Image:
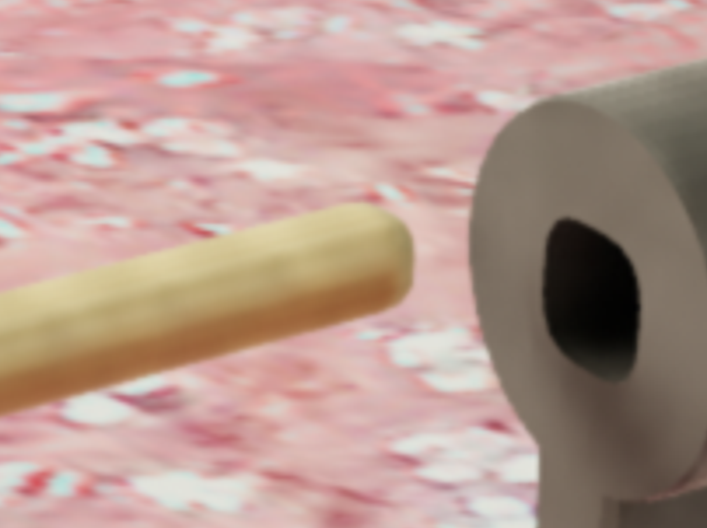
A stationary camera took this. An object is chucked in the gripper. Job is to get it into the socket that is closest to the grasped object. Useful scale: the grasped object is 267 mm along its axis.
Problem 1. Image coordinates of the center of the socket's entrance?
(590, 300)
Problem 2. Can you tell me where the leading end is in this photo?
(399, 248)
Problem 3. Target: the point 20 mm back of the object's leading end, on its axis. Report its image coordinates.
(145, 315)
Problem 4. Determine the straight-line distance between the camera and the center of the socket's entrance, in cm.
39.7 cm
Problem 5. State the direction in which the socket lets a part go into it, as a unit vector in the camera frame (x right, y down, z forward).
[0.81, -0.16, 0.56]
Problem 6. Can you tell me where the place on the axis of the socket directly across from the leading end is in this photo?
(488, 328)
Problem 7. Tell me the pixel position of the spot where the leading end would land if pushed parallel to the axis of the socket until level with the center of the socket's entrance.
(502, 221)
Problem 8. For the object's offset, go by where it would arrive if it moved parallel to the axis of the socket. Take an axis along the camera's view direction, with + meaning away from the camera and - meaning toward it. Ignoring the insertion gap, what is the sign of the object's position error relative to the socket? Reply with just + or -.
+
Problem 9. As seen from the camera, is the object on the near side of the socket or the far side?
far
